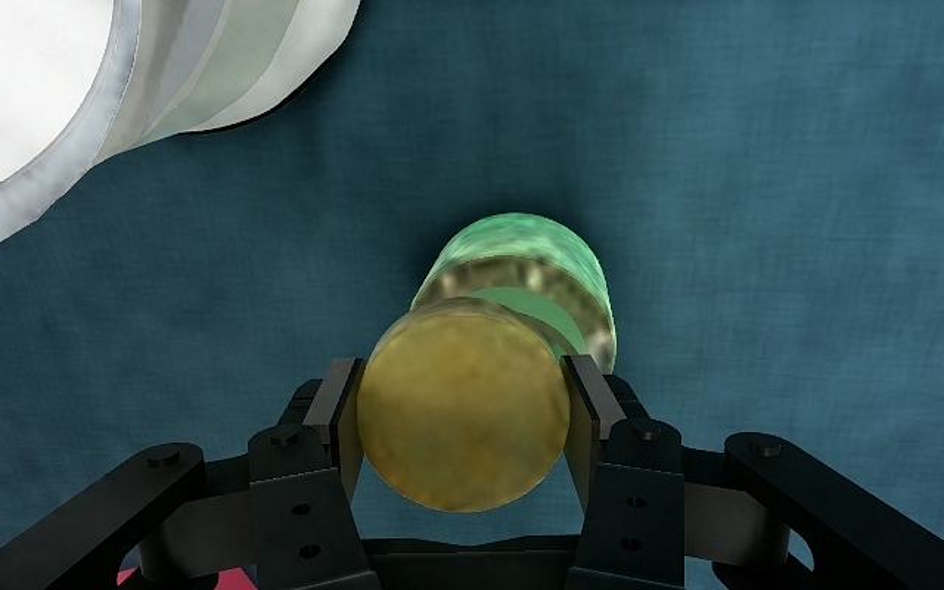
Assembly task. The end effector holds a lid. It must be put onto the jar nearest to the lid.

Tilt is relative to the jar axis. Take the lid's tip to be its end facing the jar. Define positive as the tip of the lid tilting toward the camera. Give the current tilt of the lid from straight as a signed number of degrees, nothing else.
-14

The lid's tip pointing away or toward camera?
away

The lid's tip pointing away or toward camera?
away

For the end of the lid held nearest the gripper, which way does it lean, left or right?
right

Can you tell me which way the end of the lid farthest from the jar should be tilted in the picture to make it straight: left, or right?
Left

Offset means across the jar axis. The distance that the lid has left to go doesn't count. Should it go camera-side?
No.

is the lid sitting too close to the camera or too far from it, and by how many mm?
too close to the camera, 1.5 mm

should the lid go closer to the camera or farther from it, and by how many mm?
farther from the camera, 1.5 mm

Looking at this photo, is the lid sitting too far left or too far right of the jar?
It's sitting too far left.
